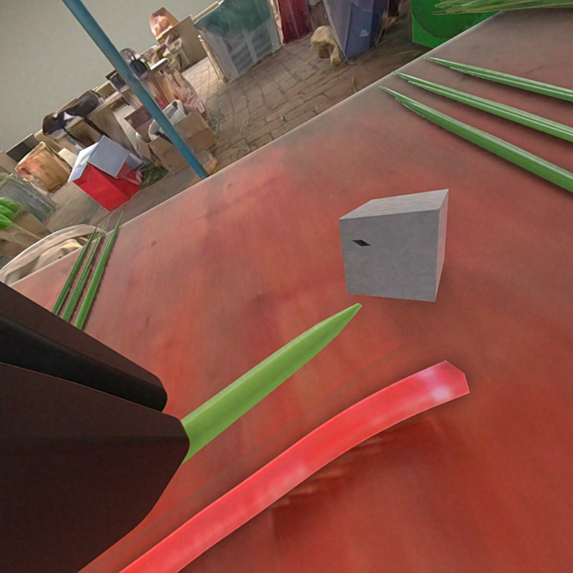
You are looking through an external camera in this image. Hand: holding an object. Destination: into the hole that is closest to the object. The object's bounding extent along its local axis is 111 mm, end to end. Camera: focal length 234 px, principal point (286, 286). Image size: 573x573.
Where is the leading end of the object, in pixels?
(360, 303)

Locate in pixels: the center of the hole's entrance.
(361, 242)

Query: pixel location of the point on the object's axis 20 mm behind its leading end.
(305, 346)

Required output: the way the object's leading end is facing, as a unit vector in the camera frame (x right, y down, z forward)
[0.75, -0.41, 0.52]

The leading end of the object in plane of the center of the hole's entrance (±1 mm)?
no

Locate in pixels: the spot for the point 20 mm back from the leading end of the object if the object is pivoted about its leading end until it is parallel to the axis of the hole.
(326, 354)

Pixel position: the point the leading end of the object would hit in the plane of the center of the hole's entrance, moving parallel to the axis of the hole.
(386, 266)

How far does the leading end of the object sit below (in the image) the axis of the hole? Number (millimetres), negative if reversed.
6

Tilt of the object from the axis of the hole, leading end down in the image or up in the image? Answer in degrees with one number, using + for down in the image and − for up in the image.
-4

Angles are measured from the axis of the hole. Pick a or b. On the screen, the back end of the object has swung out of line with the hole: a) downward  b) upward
a

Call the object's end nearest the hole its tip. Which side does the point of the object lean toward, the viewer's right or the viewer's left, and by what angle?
The viewer's right, 15°

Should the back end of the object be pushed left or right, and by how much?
Right, 15°

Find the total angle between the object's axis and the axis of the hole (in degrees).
15 degrees
